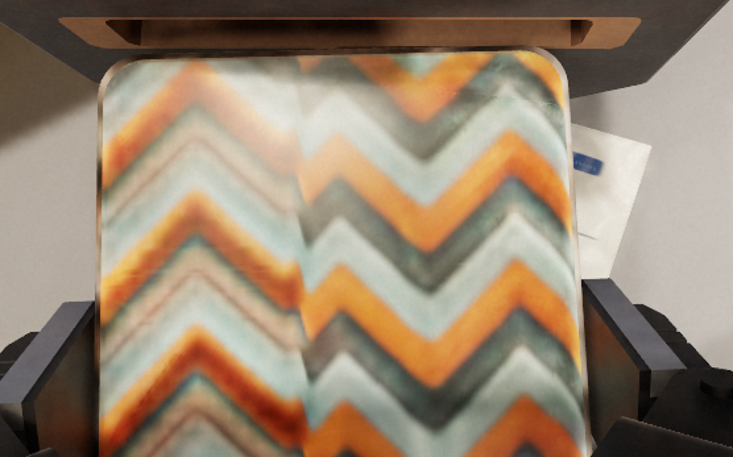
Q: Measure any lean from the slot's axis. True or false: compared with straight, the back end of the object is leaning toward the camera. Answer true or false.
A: false
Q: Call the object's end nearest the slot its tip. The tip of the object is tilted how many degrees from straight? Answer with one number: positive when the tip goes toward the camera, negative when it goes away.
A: +2°
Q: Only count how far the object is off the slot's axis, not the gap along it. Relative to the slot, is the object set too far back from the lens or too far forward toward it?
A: Too far back from the lens, 6.0 mm.
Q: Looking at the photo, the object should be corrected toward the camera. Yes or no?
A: Yes
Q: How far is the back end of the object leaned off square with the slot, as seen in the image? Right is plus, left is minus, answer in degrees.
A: 3°
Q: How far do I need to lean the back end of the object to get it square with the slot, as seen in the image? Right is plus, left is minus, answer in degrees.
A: -3°
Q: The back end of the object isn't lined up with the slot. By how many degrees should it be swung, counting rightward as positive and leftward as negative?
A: -3°
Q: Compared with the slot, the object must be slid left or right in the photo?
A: Right
